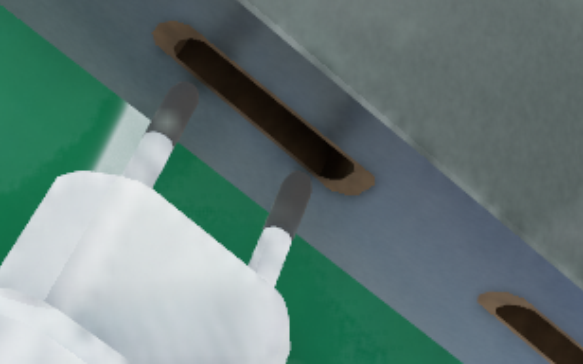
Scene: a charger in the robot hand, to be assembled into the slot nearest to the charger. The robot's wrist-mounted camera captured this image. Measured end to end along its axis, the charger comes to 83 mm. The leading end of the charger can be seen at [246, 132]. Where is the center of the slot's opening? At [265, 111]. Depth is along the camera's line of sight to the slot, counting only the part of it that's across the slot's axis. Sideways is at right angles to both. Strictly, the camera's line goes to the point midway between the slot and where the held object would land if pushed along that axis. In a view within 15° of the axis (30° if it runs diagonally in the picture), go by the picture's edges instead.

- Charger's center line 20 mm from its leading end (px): [182, 266]

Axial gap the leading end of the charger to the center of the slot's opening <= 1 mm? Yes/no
Yes
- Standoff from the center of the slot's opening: 0.6 mm
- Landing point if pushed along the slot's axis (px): [248, 128]

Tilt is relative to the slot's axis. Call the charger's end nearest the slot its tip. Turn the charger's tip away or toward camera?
toward

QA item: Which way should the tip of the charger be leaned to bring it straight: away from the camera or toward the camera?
The tip should be leaned 15.8° toward the camera.

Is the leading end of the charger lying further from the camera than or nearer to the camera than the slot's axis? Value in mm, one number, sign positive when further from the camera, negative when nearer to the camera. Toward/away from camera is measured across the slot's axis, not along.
+6.8

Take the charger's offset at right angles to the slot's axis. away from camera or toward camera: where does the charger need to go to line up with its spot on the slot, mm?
toward camera, 6.8 mm

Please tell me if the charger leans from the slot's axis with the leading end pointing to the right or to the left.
Left

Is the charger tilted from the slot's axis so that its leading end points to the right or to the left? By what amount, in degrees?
5.3° left
